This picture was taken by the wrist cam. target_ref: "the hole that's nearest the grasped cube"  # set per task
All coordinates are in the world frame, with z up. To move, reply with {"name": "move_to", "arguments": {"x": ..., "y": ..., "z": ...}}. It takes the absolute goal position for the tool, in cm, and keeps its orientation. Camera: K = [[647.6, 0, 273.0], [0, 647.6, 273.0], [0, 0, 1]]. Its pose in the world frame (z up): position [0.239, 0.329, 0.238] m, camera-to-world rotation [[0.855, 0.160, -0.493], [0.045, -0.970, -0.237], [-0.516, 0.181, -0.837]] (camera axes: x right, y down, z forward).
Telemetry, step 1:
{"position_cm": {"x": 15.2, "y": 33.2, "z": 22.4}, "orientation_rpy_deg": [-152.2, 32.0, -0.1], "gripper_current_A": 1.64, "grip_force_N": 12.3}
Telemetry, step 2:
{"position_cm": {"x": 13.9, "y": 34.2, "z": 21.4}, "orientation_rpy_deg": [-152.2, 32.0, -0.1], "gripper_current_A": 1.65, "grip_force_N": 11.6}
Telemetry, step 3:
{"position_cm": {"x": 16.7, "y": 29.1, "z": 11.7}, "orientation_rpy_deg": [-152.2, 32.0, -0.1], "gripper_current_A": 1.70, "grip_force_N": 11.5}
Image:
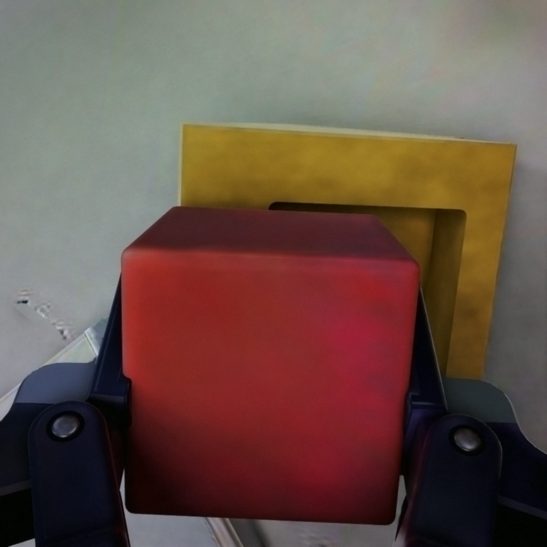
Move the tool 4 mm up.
{"name": "move_to", "arguments": {"x": 16.7, "y": 29.1, "z": 12.1}}
